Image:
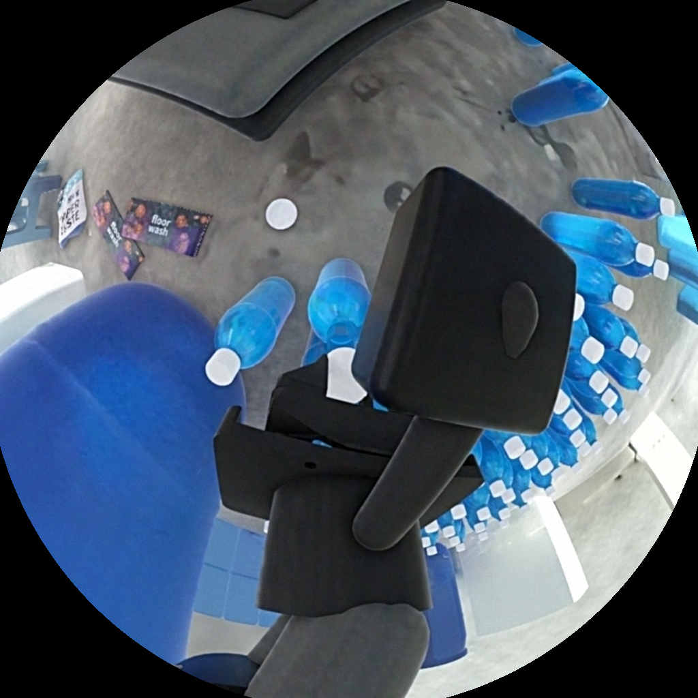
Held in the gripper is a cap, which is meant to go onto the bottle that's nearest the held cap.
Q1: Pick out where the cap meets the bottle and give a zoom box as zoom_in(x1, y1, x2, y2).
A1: zoom_in(290, 300, 400, 410)
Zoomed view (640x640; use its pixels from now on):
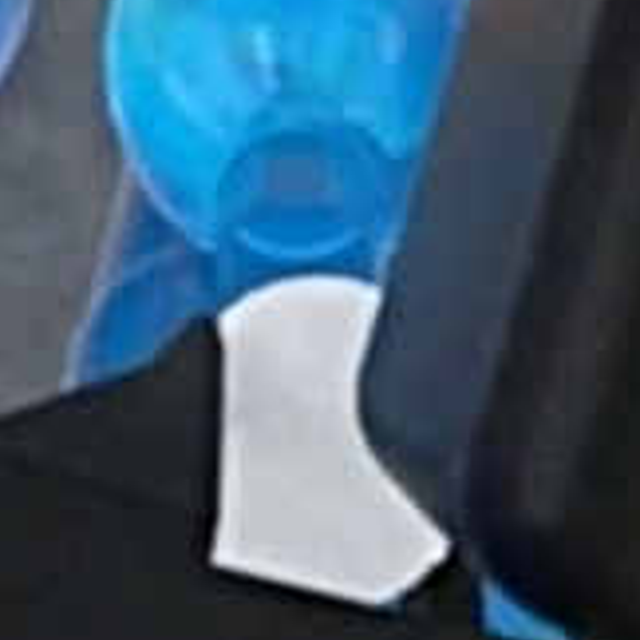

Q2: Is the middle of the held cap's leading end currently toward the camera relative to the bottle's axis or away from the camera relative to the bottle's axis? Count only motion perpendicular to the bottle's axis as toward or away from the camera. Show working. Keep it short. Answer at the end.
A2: Leading end at x=321, y=389, bottle at x=296, y=268
Gap along the axis ≈ 40.6 mm
Pushed straight on, it lands at x=318, y=233
Its miss has a component of 35.3 px toward the camera
Scale that way ≈ 6.09 px/mm
Offset = 35.3 / 6.09 = 5.8 mm
So: toward
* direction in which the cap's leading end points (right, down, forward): [-0.01, -0.50, 0.87]
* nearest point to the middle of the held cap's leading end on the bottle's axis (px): x=294, y=428
